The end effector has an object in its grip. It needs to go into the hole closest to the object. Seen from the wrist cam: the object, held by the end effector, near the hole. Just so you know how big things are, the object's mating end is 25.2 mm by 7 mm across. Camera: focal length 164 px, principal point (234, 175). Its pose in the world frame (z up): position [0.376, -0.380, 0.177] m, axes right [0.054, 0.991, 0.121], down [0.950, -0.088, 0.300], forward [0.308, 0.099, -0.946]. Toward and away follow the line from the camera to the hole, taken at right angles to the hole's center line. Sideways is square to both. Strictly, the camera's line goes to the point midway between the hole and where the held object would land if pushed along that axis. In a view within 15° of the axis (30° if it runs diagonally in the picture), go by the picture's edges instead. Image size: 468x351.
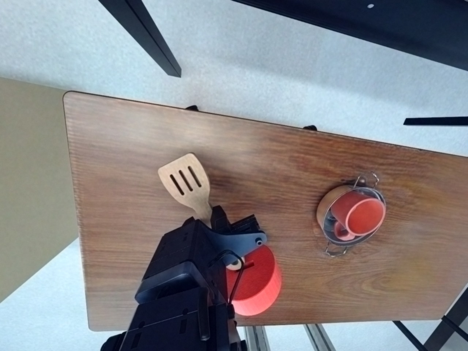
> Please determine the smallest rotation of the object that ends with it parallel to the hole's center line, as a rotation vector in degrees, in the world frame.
[0, 0, -1]
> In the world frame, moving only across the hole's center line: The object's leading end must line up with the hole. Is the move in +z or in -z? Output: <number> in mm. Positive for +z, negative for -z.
-2
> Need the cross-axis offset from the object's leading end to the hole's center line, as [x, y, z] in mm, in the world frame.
[-2.1, 5.5, -1.8]
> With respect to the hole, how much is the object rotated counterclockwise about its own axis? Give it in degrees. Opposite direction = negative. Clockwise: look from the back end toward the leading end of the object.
0
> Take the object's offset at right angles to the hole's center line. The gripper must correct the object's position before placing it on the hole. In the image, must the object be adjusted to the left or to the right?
To the right
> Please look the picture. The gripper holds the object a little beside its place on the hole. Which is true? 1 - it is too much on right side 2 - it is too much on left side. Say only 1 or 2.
2
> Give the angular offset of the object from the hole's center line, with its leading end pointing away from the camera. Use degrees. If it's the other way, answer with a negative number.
-1
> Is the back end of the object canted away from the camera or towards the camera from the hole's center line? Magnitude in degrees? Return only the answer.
Away, 1°
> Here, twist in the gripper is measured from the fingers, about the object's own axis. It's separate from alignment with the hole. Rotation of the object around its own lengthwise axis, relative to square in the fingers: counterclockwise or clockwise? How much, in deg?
Clockwise, 3°
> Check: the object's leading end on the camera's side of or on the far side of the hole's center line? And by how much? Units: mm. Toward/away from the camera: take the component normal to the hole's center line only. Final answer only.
0 mm
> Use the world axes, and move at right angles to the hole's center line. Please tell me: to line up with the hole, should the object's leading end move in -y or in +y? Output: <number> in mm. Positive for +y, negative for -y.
6
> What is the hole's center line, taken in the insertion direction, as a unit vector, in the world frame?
[0.94, 0.35, 0.00]
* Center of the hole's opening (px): (244, 266)
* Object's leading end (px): (238, 267)
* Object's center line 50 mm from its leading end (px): (221, 238)
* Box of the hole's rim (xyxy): [234, 259, 254, 273]
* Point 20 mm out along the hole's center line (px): (237, 255)
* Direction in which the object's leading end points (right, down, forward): [0.41, 0.85, 0.32]
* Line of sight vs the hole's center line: 44°
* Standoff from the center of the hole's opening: 5 mm
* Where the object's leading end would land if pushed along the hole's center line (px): (240, 269)
